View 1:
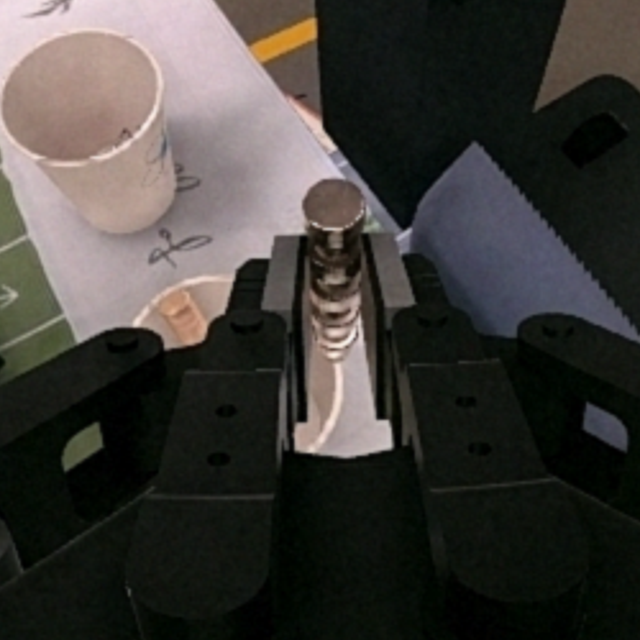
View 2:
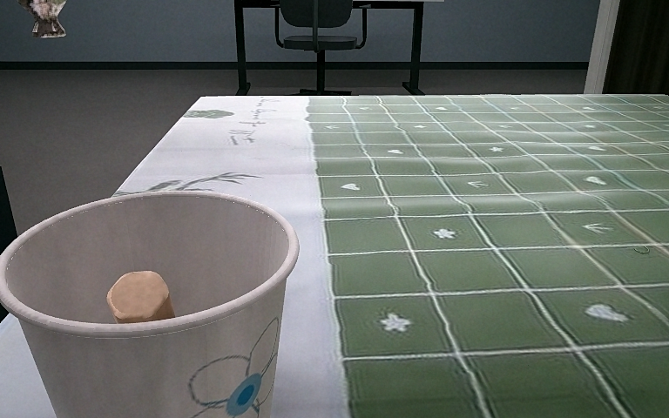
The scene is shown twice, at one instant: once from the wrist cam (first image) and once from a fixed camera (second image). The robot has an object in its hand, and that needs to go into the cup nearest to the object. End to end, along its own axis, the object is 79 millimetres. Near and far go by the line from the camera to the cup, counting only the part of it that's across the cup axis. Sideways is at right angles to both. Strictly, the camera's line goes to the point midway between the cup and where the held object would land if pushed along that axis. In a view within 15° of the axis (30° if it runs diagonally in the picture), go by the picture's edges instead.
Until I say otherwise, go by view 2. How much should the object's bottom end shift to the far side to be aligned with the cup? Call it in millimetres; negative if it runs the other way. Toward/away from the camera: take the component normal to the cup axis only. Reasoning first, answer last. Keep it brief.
View 2: leading end at [49, 36], cup at [158, 240]
View 1: leading end at [335, 349], cup at [226, 375]
Let g be the gap along the axis, d the offset away from view 2's camera, and s the offset to the right in view 2
s ≈ -18.4 mm
In view 2 it looks 57.2 mm out along the axis: 0.91 g + 0.41 d + 0.03 s = 57.2
In view 1 it looks -7.7 mm out along the axis: 0.32 g - 0.88 d - 0.35 s = -7.7
Solving: g = 48.3 mm, d = 33.6 mm
So: -33.6

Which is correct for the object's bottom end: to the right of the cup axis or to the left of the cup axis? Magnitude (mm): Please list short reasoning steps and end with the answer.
Leading end at [49, 36], cup at [158, 240]
Gap along the axis ≈ 48.2 mm
Pushed straight in, it lands at [80, 206]
Its miss has a component of 71.7 px left
Scale that way ≈ 3.89 px/mm
Offset = 71.7 / 3.89 = 18.4 mm
So: 18.4 mm left

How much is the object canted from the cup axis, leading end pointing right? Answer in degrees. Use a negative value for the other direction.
2

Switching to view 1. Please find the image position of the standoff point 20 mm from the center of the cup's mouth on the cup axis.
[216, 357]

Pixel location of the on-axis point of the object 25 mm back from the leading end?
[335, 315]

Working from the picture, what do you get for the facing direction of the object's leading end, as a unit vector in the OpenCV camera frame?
[-0.02, 0.59, 0.81]

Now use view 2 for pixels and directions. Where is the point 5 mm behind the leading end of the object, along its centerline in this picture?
[45, 16]

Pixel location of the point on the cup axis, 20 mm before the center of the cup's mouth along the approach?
[149, 166]

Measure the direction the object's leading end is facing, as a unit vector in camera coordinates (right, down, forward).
[0.02, 0.92, 0.39]

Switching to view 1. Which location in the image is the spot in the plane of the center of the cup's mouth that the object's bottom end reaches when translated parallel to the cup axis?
[339, 394]
